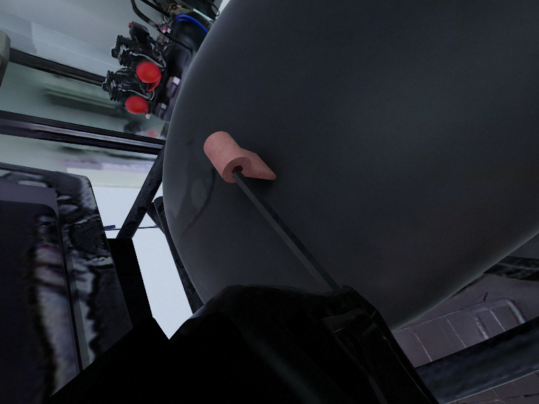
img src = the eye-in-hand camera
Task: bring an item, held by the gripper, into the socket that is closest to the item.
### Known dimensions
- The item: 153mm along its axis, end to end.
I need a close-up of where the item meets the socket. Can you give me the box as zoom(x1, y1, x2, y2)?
zoom(190, 140, 290, 240)
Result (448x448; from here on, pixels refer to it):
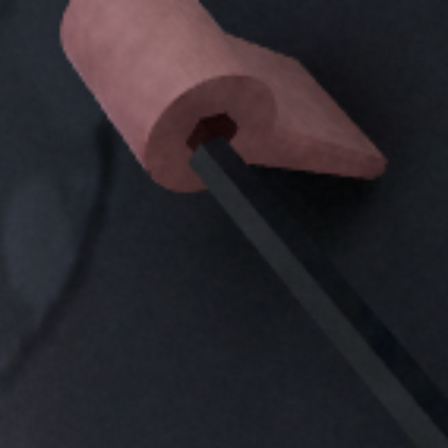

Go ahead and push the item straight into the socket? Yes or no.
No. Swing the item's rear end 2 degrees left, pivoting on its leading end. Shift the item 1.6 mm right and 2.3 mm farther from the camera. Then slide it straight in.

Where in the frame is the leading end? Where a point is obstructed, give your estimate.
[210, 156]

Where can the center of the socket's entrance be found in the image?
[212, 135]

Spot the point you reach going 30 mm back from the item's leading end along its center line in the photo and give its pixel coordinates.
[366, 345]

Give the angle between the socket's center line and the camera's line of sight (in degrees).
49 degrees

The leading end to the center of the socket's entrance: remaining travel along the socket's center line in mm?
4.2 mm

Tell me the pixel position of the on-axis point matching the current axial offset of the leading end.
[230, 158]

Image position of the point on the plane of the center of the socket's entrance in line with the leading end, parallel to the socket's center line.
[192, 132]

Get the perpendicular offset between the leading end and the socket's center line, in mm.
2.8 mm
